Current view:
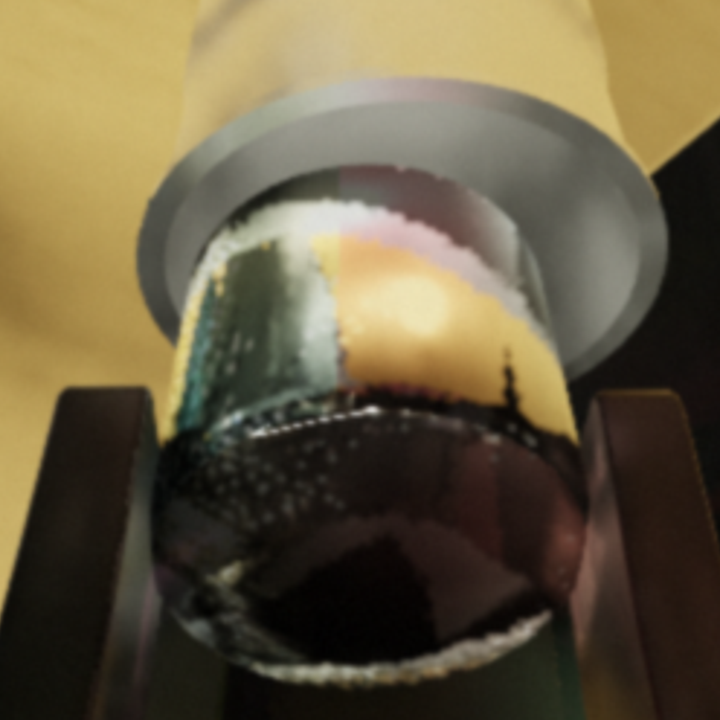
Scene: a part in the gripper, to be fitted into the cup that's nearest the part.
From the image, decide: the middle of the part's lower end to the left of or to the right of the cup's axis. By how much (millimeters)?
Left, 4.1 mm
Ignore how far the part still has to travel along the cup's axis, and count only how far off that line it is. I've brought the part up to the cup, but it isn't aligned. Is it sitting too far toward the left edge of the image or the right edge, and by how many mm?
The left edge, 4.1 mm
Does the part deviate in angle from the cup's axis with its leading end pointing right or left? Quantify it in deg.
Left, 1°
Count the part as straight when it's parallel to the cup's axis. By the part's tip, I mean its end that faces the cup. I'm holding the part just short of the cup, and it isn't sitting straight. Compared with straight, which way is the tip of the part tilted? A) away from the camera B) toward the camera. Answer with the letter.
A
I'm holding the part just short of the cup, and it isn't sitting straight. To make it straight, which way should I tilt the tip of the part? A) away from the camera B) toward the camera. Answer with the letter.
B
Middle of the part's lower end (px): (366, 304)
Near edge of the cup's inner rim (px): (402, 96)
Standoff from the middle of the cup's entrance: 4.3 mm
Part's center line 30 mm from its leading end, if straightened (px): (368, 590)
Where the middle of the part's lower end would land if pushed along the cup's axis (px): (365, 272)
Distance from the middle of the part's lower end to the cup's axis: 4.2 mm
